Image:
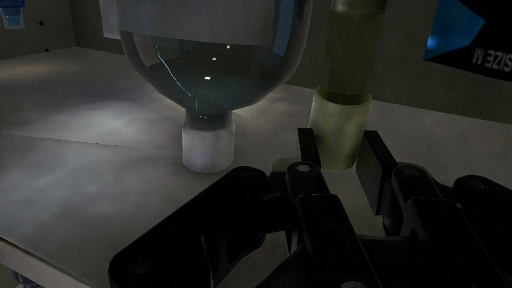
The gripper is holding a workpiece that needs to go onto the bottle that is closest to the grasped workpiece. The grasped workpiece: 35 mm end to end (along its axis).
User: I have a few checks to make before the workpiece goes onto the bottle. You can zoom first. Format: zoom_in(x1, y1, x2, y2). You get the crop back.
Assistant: zoom_in(280, 70, 420, 210)
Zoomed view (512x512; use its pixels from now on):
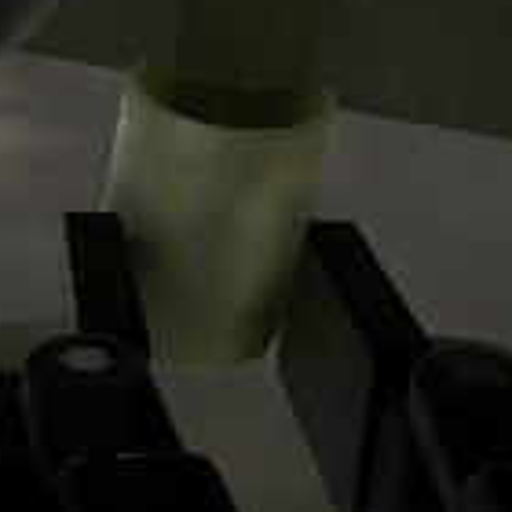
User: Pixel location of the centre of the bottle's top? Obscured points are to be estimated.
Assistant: (235, 64)
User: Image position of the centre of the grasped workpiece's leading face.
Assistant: (232, 85)
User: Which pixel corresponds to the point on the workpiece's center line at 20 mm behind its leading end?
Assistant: (205, 227)
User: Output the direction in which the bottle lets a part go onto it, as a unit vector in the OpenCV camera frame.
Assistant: [0.05, -0.90, -0.43]
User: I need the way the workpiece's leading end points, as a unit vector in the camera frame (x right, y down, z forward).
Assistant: [0.04, -0.82, -0.57]
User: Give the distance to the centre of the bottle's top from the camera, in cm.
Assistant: 16.2 cm
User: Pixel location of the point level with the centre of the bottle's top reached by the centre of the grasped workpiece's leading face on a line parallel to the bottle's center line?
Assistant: (236, 63)
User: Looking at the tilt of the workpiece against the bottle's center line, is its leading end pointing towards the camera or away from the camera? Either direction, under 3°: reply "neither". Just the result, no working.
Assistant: Towards
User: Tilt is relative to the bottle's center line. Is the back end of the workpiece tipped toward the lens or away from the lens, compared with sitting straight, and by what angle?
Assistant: Away from the lens, 9°
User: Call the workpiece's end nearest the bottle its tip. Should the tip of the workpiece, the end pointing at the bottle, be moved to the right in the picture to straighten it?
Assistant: No
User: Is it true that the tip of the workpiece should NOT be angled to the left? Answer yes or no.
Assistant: no
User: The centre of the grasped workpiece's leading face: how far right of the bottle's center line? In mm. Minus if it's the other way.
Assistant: 0
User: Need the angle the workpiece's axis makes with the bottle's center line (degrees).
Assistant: 9
